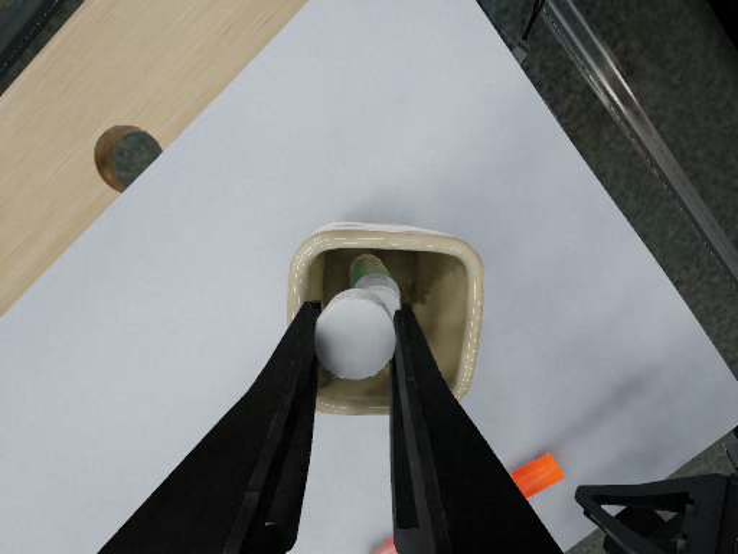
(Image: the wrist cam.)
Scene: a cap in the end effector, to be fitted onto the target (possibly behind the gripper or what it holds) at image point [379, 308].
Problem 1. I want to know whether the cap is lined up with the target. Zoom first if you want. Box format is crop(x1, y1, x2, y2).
crop(280, 240, 430, 390)
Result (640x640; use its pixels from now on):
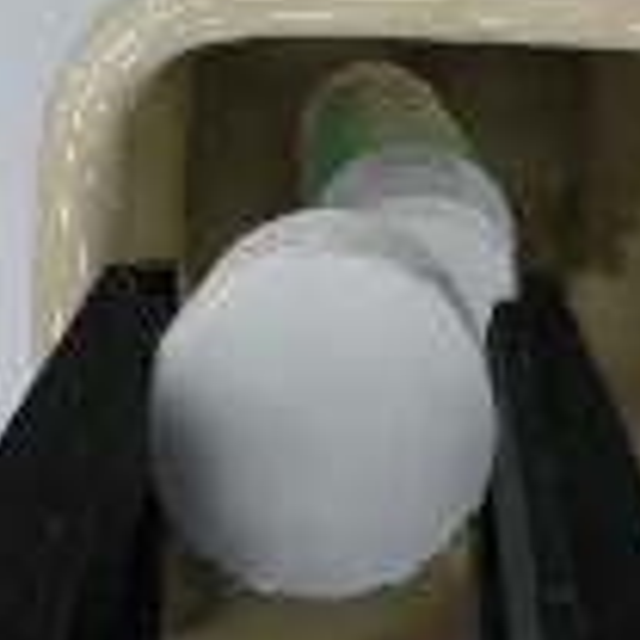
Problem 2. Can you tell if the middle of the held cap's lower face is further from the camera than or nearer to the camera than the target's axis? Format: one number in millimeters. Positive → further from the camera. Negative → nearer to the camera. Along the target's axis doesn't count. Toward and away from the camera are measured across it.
-3.7
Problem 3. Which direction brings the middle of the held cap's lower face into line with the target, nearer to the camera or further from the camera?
further
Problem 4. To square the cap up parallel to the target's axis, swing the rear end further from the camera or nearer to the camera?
further
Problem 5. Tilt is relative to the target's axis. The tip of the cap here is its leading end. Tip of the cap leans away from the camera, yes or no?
Yes
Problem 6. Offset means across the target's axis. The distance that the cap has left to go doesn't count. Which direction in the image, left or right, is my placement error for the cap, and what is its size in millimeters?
Left, 10.2 mm
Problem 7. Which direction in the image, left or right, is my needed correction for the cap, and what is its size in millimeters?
Right, 10.2 mm
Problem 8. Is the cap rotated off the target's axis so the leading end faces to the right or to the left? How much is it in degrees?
1° right
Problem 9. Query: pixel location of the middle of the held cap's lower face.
[330, 349]
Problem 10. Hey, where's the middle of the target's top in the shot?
[427, 294]
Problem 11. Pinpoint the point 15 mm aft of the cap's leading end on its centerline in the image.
[326, 390]
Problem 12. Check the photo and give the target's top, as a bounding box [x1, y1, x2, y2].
[342, 212, 510, 374]
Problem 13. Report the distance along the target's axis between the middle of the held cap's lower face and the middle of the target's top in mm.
20.2 mm
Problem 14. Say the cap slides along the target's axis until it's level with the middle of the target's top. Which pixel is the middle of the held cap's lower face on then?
[324, 282]
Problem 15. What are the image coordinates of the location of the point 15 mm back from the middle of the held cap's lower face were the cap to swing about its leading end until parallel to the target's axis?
[335, 415]
